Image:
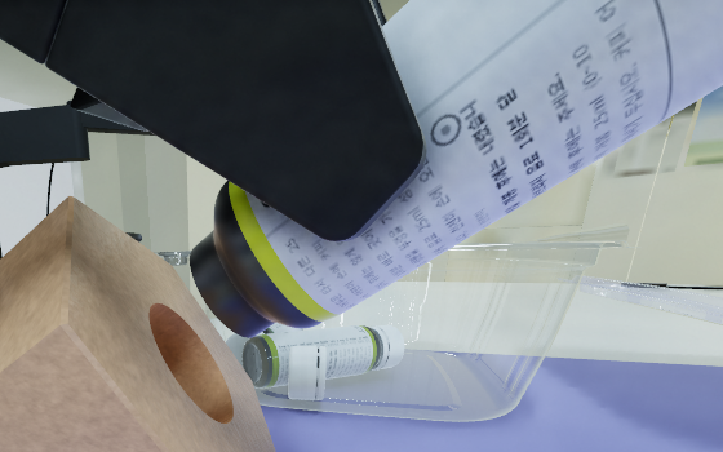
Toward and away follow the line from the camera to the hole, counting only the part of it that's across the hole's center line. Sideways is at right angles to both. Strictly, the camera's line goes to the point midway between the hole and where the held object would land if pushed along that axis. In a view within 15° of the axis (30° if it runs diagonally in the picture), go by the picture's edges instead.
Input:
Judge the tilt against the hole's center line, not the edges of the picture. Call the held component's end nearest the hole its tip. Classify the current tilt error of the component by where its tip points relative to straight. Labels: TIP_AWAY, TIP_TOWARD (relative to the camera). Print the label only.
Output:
TIP_AWAY
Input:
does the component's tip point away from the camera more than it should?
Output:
yes
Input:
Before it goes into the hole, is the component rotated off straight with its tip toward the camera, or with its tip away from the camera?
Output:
It's rotated with its tip away from the camera.
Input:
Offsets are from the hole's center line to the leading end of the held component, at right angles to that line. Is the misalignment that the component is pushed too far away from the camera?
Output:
No
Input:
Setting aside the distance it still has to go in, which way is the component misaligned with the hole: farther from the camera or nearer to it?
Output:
Nearer
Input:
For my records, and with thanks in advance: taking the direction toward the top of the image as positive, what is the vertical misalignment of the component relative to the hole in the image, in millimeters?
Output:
+6.7 mm
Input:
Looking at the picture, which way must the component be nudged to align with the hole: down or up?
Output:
Down
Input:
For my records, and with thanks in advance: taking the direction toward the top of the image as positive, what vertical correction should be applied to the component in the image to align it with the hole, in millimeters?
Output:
-6.7 mm
